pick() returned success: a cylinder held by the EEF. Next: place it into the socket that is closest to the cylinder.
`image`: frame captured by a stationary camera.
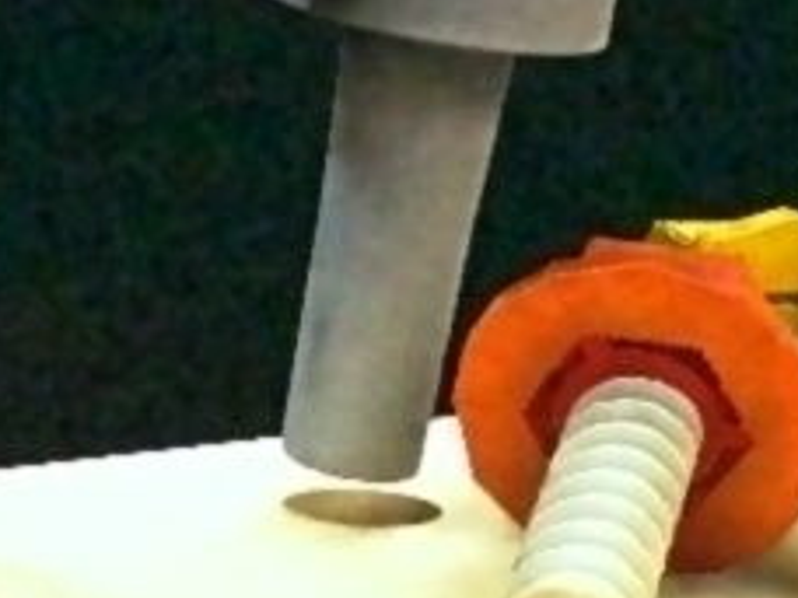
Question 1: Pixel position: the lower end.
(349, 459)
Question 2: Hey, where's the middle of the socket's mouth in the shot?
(362, 506)
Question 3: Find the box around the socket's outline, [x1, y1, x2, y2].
[283, 487, 442, 526]
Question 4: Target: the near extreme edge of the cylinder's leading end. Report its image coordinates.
(347, 481)
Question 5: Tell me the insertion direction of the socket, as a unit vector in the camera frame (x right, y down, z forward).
[-0.04, 0.98, 0.20]
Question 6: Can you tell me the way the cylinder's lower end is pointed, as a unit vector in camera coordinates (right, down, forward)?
[-0.14, 0.95, 0.29]
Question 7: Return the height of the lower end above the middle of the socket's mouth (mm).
6.1
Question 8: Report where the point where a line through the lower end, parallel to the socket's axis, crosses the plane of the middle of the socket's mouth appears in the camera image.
(345, 518)
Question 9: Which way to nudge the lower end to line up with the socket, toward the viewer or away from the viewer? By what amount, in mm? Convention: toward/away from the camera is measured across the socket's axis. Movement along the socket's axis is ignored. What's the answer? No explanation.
5.6 mm away
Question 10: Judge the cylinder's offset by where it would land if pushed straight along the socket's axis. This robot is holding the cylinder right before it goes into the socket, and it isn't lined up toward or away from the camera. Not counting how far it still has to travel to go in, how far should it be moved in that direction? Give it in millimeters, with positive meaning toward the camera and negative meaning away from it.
-5.6 mm
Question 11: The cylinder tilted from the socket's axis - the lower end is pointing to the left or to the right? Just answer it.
left
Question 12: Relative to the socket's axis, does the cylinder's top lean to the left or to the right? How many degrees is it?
6.8° right
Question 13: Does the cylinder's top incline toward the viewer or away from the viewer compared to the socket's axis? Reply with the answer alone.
toward
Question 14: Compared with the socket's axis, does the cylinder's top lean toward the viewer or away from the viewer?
toward
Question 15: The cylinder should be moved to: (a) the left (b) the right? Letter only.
b
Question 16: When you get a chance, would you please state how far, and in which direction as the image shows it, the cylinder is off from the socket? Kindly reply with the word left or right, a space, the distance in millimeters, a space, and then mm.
left 1.6 mm
